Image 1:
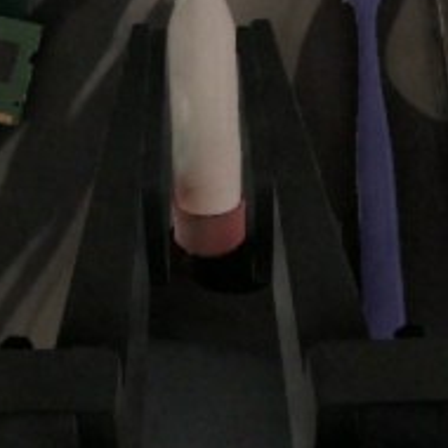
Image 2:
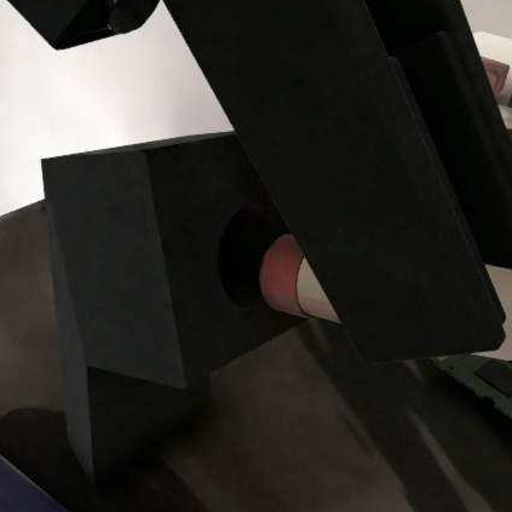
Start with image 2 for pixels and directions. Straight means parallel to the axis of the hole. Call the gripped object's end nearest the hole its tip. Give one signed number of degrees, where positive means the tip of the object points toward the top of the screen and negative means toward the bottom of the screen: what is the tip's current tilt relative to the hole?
5.4
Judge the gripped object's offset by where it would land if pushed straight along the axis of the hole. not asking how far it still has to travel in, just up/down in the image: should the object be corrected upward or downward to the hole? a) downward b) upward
b
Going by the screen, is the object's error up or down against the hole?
The error is down on the screen.
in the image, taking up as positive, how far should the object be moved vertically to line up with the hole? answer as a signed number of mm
+2.1 mm
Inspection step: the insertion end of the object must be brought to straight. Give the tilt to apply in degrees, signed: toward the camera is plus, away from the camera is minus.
-4.4°
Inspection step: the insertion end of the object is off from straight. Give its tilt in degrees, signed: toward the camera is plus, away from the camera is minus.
4.4°
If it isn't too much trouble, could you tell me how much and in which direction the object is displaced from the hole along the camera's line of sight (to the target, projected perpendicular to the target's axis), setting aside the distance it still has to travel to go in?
6.3 mm away from the camera
